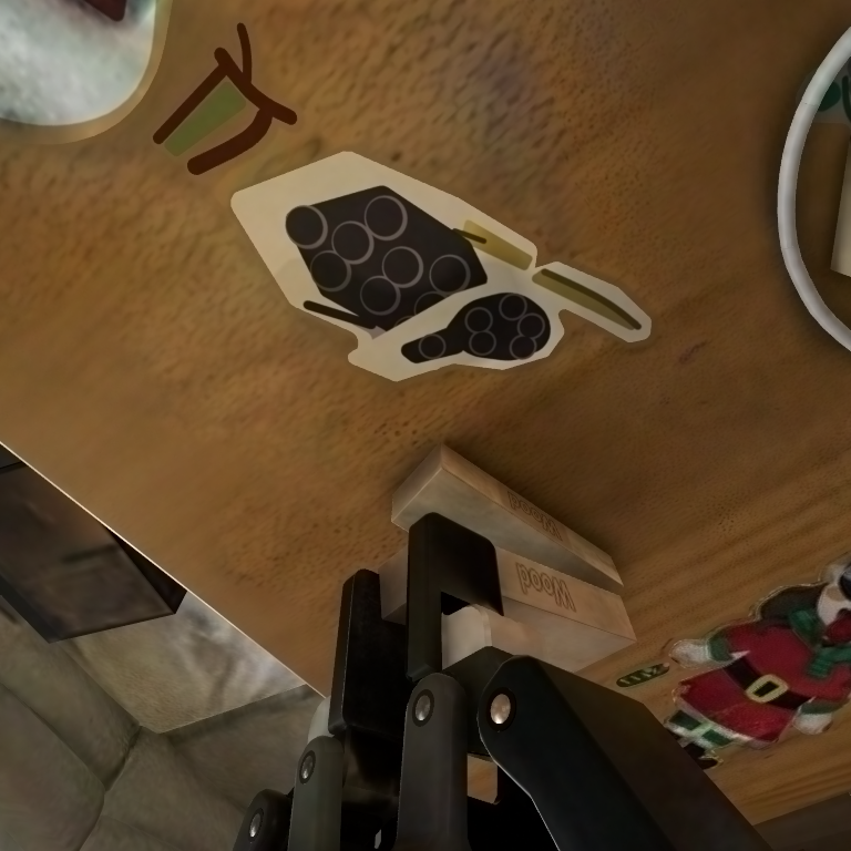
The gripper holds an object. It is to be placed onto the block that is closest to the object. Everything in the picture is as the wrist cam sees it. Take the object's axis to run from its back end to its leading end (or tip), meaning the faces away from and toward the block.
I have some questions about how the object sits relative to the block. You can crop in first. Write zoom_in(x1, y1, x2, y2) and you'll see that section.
zoom_in(260, 250, 750, 740)
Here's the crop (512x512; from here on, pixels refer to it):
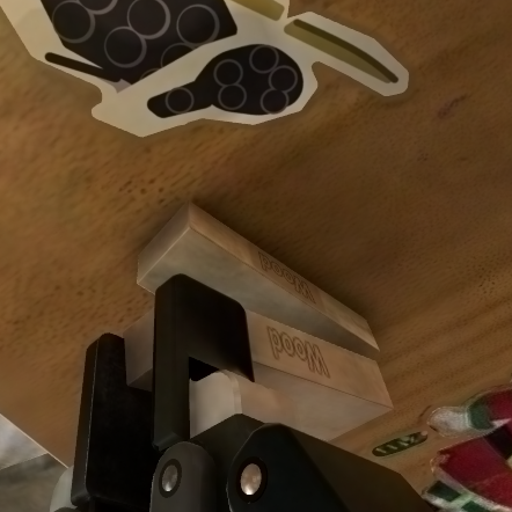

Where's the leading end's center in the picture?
(259, 347)

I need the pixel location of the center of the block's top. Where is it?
(263, 319)

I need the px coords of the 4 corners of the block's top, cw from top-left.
(189, 224), (382, 351), (324, 397), (134, 284)

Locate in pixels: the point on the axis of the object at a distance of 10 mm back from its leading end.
(267, 382)

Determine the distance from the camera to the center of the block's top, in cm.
18.2 cm

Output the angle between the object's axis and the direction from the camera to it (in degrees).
62°

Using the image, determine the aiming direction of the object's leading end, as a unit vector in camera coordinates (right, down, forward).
[-0.11, -0.71, 0.70]

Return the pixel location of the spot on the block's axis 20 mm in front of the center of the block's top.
(273, 370)

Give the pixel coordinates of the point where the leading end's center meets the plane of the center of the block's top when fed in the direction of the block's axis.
(252, 313)

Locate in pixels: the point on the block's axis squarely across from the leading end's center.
(270, 353)

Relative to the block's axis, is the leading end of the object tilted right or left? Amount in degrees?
Left, 2°

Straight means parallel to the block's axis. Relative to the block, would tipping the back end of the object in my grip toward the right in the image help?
No

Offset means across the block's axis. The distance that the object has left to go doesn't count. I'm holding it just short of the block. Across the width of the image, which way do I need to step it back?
To the right.

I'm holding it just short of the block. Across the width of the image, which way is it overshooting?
To the left.

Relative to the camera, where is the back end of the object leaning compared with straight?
Away from the camera

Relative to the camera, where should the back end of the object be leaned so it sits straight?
Toward the camera

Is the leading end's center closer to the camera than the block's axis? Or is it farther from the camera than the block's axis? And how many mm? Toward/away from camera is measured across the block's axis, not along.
Closer, 3 mm

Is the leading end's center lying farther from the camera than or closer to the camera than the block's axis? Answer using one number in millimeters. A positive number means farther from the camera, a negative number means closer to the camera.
-3

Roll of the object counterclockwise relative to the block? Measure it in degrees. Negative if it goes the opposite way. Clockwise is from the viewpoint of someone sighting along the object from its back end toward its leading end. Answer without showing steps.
-1

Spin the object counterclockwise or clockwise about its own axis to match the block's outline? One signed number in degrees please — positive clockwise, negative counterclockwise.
-1
